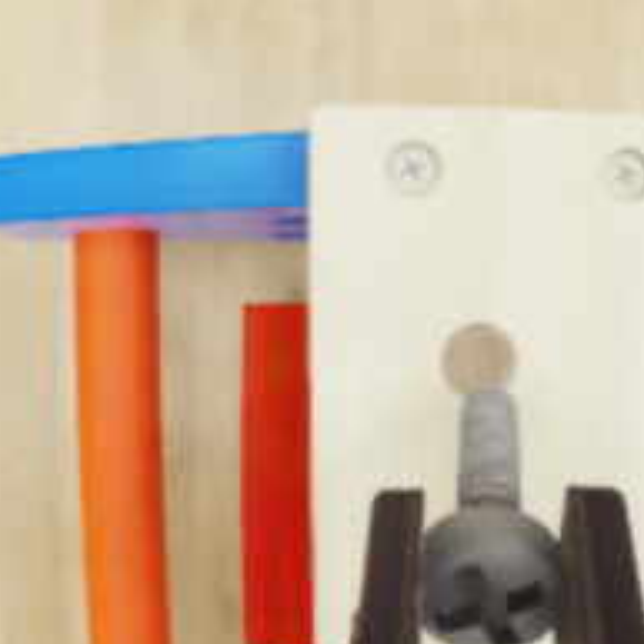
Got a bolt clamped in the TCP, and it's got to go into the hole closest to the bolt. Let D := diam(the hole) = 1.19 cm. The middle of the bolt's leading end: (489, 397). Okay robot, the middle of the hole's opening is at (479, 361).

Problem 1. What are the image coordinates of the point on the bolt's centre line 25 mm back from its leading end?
(489, 489)

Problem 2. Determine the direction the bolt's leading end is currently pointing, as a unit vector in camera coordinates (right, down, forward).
[0.07, -0.53, 0.84]

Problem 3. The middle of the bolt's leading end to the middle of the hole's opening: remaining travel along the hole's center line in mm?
Unclear when looking along the axis: roughly 0 to 17 mm. A side view would help.

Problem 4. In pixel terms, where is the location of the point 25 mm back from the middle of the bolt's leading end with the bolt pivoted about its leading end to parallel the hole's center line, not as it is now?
(525, 412)

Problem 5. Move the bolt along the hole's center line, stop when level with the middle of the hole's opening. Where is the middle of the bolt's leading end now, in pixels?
(479, 393)

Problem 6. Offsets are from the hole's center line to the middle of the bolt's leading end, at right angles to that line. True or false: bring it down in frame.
False

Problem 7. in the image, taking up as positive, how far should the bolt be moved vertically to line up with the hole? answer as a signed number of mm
+5 mm

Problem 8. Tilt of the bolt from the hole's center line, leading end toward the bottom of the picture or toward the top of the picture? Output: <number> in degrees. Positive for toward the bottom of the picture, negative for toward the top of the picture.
-26

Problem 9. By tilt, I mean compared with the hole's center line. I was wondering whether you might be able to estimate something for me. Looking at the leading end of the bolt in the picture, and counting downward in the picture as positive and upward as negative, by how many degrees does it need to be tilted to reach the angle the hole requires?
+26°

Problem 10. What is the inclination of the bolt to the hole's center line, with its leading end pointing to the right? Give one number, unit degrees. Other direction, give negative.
10

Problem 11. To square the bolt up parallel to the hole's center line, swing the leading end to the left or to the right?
Left
